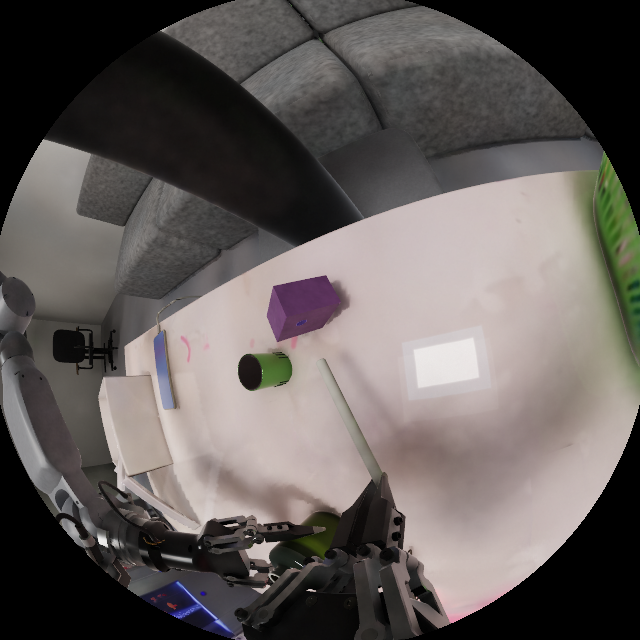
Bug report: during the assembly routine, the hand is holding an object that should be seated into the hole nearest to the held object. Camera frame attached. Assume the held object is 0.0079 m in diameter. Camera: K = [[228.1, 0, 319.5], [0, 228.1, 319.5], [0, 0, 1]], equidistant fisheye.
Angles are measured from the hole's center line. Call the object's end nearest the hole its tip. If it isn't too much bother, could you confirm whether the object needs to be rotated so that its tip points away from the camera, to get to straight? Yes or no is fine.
No
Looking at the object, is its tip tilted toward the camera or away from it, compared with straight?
away
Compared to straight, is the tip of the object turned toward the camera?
No
